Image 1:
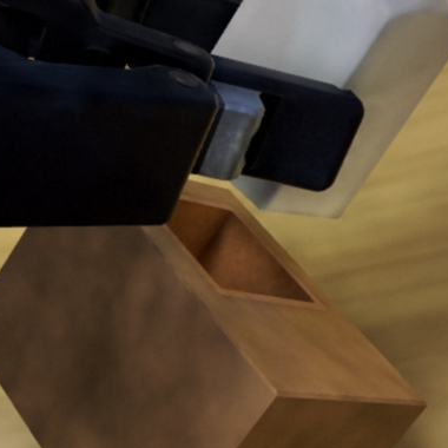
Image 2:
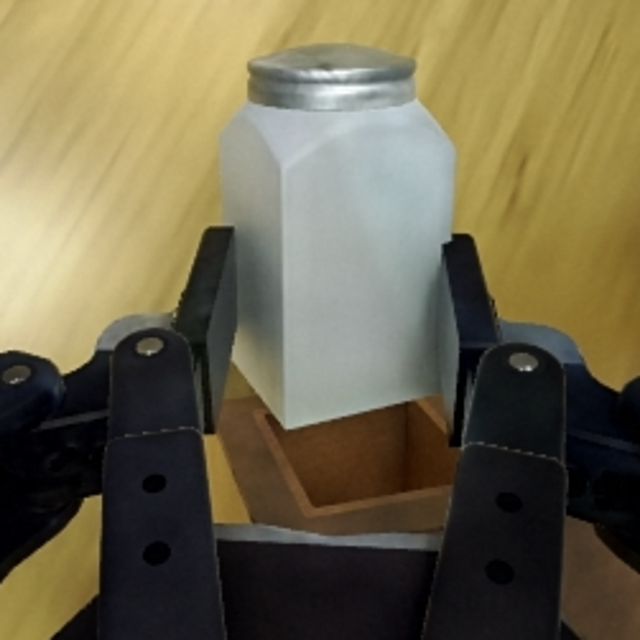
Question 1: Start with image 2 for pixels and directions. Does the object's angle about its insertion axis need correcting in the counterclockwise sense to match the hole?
No.
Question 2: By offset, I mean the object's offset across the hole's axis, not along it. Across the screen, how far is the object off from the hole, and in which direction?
8.4 mm to the left
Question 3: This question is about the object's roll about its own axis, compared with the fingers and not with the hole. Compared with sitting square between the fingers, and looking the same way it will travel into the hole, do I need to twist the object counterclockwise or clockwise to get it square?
clockwise
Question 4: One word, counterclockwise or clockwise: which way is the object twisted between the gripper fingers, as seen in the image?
counterclockwise
